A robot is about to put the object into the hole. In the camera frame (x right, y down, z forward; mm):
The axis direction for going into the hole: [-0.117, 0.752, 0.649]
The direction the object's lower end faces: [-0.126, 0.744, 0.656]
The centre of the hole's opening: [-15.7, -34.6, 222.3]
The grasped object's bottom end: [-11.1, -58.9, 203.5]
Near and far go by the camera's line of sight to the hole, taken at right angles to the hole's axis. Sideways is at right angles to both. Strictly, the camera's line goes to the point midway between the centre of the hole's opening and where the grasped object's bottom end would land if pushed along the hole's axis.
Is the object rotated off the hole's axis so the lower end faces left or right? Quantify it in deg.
0°
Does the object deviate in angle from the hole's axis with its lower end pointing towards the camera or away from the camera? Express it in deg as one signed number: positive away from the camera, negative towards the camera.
1
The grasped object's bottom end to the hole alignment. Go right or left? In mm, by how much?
left, 1.0 mm
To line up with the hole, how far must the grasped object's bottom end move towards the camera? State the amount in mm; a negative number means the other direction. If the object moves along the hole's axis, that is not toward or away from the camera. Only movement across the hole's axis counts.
1.7
